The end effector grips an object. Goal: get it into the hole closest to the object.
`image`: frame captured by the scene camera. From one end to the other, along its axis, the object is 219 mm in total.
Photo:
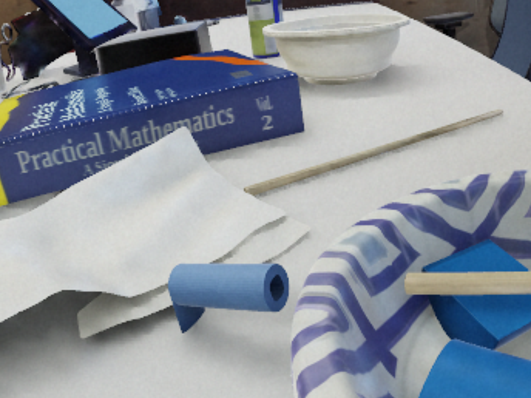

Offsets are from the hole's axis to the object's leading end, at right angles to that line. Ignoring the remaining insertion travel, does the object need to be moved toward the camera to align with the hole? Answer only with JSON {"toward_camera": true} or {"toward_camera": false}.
{"toward_camera": true}
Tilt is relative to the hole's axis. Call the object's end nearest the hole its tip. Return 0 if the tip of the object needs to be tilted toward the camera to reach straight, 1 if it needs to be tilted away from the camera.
1
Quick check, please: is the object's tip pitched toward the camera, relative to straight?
Yes
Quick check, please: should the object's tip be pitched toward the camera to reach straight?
No
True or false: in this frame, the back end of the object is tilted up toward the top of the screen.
False
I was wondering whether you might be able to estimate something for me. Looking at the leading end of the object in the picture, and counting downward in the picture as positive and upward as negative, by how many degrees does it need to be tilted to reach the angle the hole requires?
+2°
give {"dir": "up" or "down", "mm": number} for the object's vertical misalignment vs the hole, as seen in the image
{"dir": "up", "mm": 1}
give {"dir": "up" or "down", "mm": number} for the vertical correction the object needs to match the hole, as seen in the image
{"dir": "down", "mm": 1}
